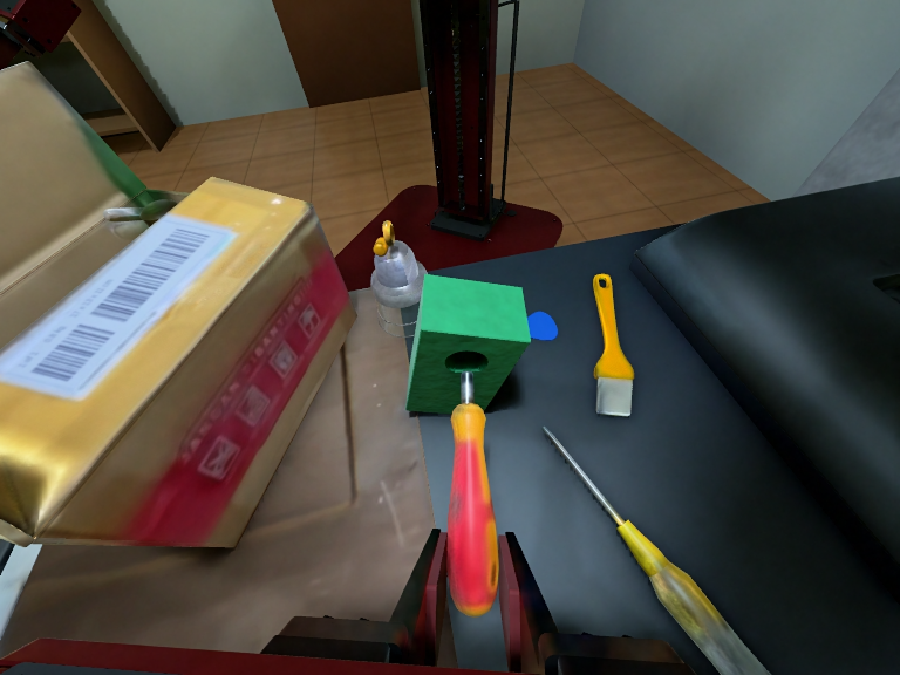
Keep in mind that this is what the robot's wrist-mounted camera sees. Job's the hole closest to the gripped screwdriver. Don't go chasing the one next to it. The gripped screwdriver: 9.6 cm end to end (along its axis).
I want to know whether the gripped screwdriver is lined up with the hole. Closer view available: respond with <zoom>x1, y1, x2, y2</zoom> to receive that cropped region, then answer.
<zoom>350, 320, 530, 500</zoom>
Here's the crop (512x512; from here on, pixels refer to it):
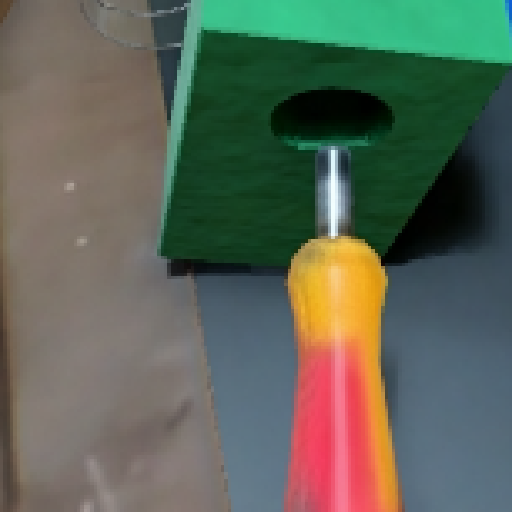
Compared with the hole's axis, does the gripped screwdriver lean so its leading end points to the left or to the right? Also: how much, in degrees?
0°
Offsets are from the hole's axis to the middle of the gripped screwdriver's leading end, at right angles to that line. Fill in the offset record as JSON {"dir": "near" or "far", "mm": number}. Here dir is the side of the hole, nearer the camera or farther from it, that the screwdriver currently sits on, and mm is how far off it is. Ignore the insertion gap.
{"dir": "near", "mm": 2.2}
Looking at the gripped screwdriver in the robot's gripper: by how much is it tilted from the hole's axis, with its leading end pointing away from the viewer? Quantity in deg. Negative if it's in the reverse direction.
-13
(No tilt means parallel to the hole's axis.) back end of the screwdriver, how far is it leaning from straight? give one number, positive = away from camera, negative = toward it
+13°
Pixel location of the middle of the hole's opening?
[331, 122]
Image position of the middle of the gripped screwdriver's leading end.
[332, 150]
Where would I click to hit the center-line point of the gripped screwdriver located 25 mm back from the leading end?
[336, 296]
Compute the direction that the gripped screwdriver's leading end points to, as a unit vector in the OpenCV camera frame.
[-0.01, -0.92, 0.39]
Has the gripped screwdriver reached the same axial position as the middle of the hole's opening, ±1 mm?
No
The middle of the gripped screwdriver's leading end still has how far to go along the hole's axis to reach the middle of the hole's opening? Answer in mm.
6.9 mm
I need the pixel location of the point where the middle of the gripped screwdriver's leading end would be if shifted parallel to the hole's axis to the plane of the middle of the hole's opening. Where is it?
[331, 116]
